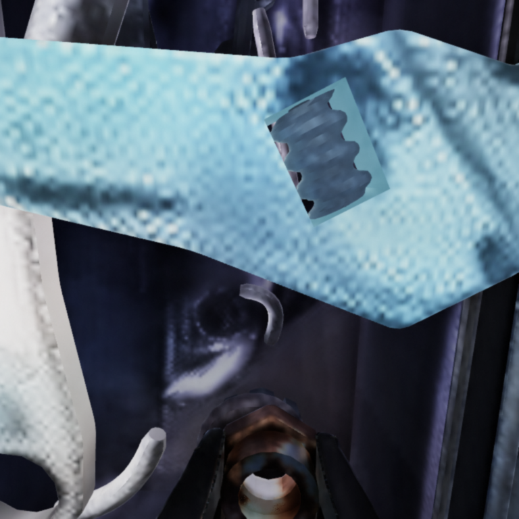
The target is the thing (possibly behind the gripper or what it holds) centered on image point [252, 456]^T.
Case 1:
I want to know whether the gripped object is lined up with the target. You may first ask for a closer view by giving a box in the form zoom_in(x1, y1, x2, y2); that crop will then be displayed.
zoom_in(160, 279, 400, 519)
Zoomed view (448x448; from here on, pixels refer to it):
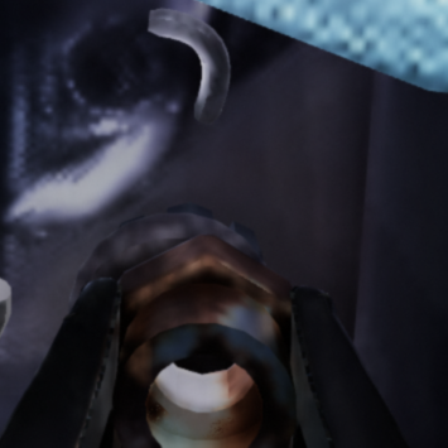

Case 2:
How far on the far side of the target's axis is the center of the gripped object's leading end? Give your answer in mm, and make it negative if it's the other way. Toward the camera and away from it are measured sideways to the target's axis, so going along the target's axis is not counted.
-3.5

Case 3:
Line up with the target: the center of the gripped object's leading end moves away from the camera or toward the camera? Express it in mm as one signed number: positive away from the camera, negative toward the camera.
3.5

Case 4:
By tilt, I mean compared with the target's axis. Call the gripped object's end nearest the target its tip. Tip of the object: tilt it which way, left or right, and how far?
3° to the left

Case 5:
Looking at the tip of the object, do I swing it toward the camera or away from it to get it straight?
Toward

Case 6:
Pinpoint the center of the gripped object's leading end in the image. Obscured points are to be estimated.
[203, 323]

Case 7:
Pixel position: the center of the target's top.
[173, 331]

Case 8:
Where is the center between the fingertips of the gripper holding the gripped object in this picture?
[204, 314]

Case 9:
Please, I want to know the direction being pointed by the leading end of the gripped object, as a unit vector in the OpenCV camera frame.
[0.03, -0.09, 1.00]

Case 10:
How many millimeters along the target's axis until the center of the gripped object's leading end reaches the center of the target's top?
2.9 mm

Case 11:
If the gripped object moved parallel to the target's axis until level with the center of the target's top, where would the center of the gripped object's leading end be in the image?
[202, 309]

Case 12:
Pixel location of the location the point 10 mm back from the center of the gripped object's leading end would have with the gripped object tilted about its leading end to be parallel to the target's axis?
[208, 382]

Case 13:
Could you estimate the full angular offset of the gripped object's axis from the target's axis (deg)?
8
